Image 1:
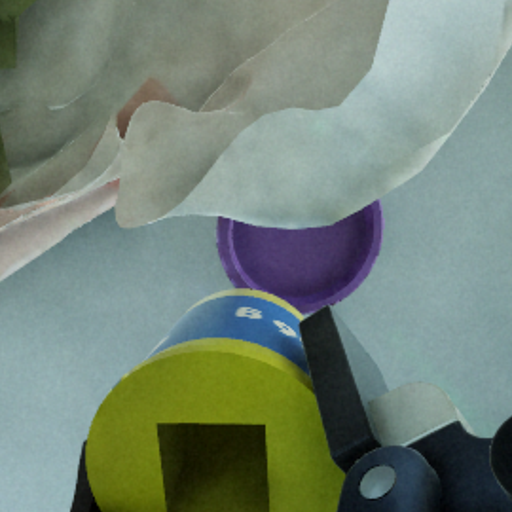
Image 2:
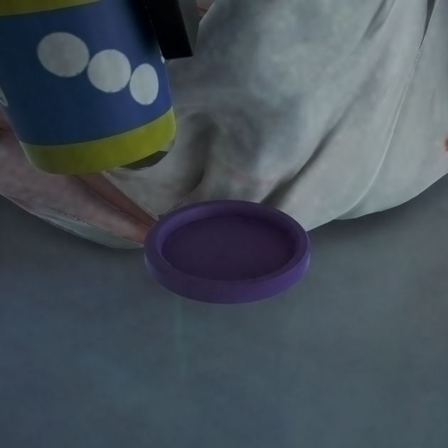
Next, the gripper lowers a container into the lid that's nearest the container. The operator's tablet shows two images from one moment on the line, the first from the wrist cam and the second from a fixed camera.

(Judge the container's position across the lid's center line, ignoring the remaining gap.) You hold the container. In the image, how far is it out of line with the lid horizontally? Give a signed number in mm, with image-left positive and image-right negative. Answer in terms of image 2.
+33 mm
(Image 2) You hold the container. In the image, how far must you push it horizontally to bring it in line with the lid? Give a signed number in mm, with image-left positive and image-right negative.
-33 mm
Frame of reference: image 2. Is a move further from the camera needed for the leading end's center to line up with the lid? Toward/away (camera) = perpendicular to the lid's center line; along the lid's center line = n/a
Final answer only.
Yes
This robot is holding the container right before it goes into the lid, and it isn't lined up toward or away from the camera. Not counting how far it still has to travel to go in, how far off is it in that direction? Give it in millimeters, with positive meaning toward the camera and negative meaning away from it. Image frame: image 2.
+2 mm
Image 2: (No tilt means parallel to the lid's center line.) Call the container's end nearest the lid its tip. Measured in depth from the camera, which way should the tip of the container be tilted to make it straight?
Away from the camera
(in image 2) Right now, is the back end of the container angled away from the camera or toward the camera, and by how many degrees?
Away from the camera, 6.0 degrees
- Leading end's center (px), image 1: [243, 357]
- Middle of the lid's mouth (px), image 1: [301, 233]
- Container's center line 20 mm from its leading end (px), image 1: [235, 399]
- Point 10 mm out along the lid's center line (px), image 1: [309, 239]
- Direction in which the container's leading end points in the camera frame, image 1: [0.13, -0.32, 0.94]
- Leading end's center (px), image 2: [106, 145]
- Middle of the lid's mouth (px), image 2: [229, 238]
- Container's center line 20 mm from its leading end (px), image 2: [80, 71]
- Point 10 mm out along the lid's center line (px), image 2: [229, 211]
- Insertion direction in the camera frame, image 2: [-0.13, 0.80, 0.58]
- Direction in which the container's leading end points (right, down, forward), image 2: [0.09, 0.83, 0.55]
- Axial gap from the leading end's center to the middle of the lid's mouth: 0.032 m
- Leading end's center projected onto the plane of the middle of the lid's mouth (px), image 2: [117, 245]
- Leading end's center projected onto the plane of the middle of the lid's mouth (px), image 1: [229, 316]
